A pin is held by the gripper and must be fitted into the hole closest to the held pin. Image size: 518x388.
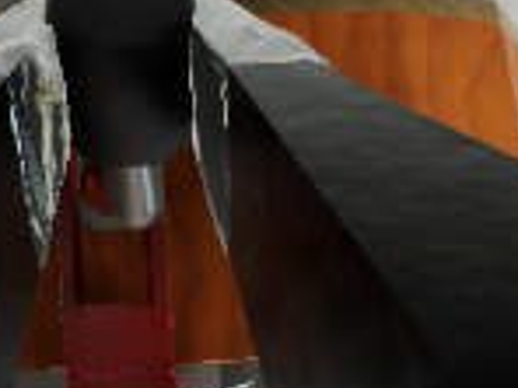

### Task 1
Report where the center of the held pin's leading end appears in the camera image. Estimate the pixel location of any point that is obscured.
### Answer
(137, 214)
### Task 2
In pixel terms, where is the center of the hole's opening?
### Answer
(110, 224)
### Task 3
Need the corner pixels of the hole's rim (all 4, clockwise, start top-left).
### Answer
(74, 147), (140, 142), (150, 303), (81, 306)
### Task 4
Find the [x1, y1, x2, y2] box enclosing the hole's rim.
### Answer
[74, 142, 150, 306]
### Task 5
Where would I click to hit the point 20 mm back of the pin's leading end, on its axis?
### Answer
(129, 126)
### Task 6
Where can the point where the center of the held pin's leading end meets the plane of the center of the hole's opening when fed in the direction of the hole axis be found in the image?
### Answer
(142, 218)
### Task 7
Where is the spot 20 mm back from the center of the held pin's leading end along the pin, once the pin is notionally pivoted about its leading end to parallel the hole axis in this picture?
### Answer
(111, 195)
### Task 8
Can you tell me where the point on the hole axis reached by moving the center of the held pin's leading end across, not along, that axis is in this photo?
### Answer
(105, 221)
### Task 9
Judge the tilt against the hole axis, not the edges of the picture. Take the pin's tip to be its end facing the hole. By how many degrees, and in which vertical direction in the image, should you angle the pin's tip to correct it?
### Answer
28° up
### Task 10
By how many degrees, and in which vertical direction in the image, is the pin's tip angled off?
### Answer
28° down
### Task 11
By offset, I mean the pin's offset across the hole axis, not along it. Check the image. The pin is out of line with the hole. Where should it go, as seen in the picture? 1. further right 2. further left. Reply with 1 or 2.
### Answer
2
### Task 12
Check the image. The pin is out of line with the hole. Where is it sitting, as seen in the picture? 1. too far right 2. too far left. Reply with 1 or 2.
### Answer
1
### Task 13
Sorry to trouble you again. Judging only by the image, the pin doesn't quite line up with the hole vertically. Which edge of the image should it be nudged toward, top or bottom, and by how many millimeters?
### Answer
Bottom, 0.9 mm
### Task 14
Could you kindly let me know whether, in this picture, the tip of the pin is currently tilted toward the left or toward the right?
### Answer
The tip is tilted toward the left.
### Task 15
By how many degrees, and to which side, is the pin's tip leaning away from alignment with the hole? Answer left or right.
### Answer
5 degrees, left
